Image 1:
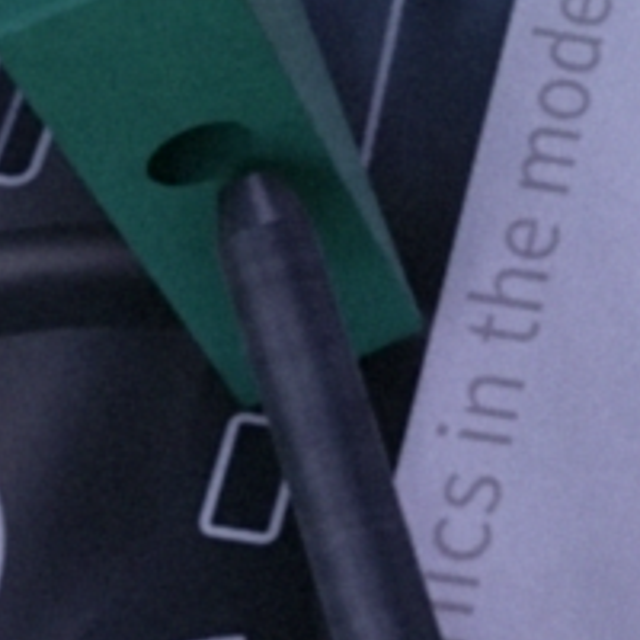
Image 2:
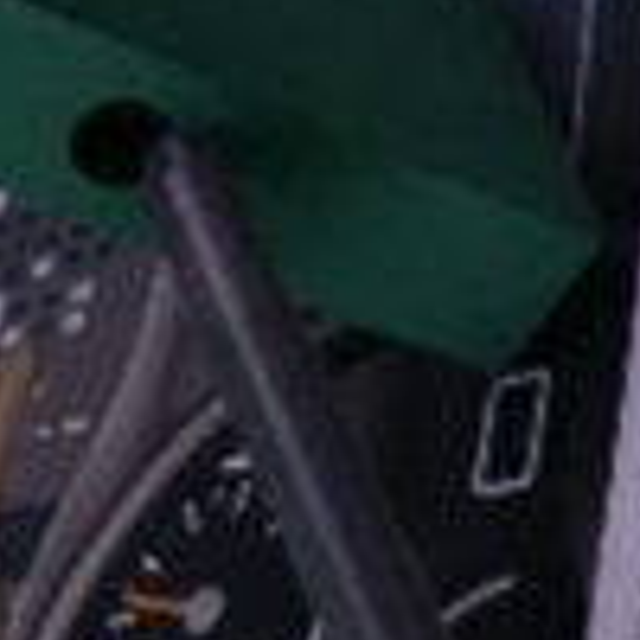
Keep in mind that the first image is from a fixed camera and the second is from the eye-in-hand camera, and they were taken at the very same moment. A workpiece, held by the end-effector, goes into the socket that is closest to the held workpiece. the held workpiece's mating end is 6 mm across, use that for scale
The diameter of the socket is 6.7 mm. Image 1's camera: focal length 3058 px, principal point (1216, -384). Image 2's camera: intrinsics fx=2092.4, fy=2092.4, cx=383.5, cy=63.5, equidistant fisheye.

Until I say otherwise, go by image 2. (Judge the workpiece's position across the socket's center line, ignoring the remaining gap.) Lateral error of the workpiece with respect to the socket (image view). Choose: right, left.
Right
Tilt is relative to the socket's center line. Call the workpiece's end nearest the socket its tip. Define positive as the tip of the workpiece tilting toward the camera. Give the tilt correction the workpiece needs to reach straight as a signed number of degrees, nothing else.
-11
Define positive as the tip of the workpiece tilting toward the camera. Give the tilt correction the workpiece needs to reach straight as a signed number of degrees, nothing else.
-11
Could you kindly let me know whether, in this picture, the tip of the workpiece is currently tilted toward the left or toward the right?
The tip is tilted toward the left.
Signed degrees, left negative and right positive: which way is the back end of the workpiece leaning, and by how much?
+8°
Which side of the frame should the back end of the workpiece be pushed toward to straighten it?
Left
